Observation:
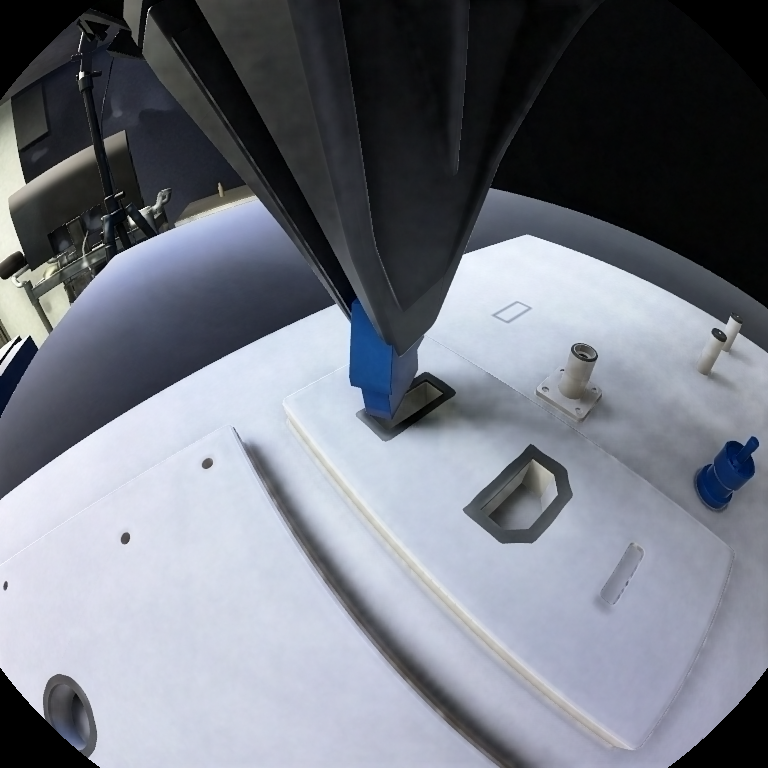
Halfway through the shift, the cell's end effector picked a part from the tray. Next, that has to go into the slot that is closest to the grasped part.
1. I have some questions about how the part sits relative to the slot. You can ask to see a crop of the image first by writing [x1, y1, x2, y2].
[320, 310, 470, 460]
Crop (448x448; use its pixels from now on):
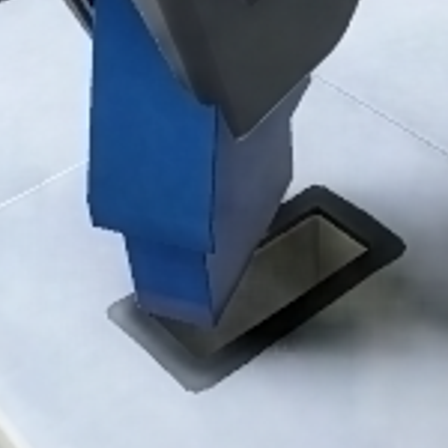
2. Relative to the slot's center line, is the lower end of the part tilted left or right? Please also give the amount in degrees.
1° right
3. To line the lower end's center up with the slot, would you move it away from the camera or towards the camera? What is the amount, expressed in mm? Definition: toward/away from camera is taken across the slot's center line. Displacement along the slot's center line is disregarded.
0.1 mm towards
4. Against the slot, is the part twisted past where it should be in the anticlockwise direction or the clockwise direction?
anticlockwise
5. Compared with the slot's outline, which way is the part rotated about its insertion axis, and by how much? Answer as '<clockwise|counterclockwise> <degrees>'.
counterclockwise 29
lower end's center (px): (220, 239)
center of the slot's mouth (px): (262, 277)
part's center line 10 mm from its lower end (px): (209, 143)
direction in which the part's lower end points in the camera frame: [0.10, 0.73, 0.67]
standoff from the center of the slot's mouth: 4.7 mm
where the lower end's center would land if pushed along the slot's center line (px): (224, 279)
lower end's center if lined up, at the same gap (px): (260, 237)
